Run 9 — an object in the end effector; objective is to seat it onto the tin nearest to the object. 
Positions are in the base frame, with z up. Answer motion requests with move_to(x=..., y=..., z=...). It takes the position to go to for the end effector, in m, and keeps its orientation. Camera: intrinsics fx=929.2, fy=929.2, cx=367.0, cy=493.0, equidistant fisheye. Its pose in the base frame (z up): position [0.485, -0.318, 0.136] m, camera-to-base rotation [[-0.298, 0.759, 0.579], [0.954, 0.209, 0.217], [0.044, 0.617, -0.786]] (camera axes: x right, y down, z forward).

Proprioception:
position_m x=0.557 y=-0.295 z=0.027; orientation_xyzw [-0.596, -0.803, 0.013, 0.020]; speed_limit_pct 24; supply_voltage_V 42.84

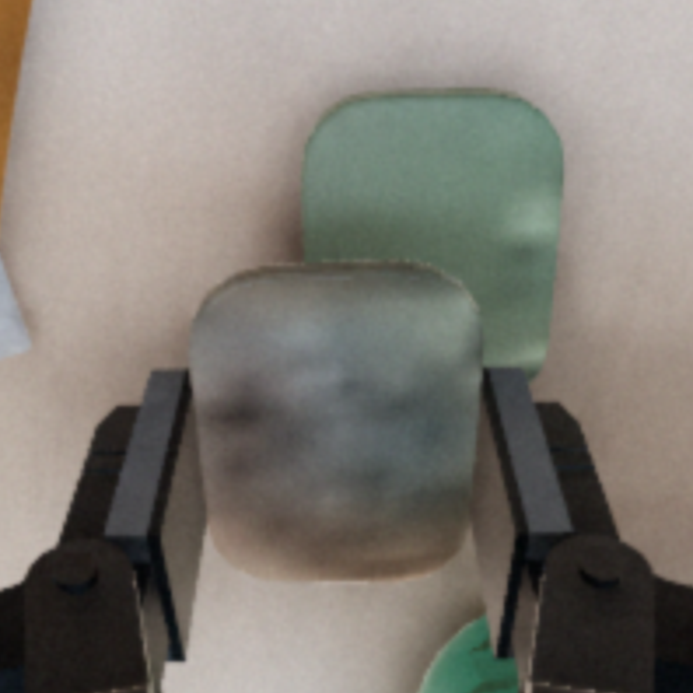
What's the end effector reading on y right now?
-0.295 m
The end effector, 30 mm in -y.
move_to(x=0.557, y=-0.325, z=0.027)
